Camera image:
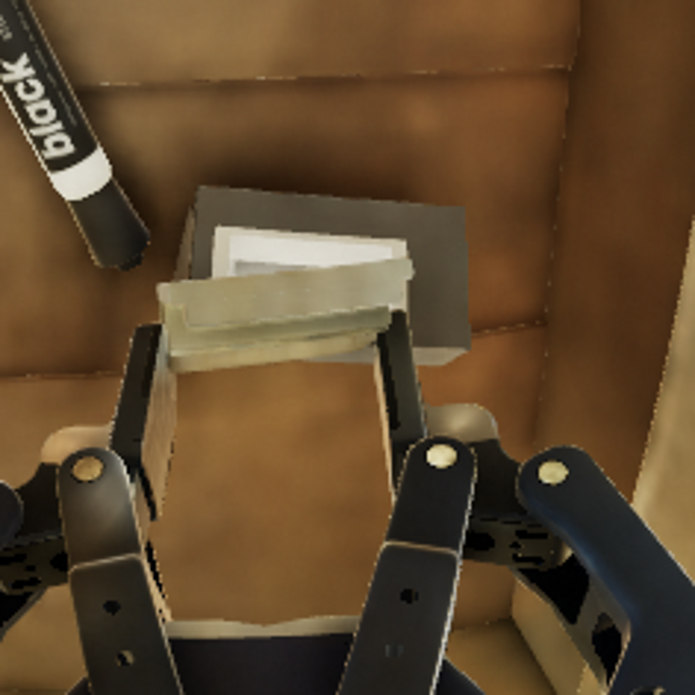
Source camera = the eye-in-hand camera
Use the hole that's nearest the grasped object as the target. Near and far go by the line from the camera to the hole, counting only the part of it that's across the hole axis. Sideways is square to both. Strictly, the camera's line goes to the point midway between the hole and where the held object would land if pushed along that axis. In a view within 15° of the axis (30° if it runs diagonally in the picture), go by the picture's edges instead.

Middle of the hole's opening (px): (311, 277)
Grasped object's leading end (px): (260, 318)
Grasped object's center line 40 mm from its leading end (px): (296, 326)
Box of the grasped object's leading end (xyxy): [156, 263, 360, 373]
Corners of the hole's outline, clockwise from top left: (230, 234), (391, 246), (392, 320), (225, 309)
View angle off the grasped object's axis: 9.3°
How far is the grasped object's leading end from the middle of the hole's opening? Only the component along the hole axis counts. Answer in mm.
Hard to tell from this far: roughly 21 to 45 mm. A closer look would help.
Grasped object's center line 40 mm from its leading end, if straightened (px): (285, 268)
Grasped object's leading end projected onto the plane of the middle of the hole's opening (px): (244, 349)
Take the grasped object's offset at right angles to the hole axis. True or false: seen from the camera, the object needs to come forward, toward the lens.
False
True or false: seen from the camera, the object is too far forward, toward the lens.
True
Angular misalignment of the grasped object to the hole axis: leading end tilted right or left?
Left
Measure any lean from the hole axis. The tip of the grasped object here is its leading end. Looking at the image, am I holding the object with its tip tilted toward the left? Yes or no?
Yes
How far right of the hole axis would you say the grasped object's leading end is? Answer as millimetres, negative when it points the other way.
-5.8
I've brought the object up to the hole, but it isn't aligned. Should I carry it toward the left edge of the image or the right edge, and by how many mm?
The right edge, 5.8 mm
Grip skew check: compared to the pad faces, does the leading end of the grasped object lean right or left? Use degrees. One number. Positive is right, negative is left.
-12.8
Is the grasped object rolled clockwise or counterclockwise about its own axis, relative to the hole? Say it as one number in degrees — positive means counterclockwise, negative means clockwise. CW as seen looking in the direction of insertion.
11.0
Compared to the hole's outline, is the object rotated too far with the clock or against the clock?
against
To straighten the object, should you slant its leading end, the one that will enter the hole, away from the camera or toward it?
toward
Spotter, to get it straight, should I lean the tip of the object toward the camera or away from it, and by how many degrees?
Toward the camera, 11.6°
